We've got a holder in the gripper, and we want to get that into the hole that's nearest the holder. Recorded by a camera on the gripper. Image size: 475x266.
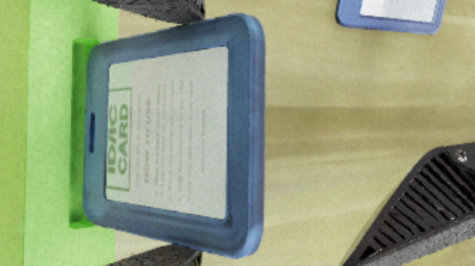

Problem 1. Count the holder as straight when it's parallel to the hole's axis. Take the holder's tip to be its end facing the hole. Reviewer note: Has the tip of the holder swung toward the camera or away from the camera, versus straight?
The tip has swung 2° toward the camera.
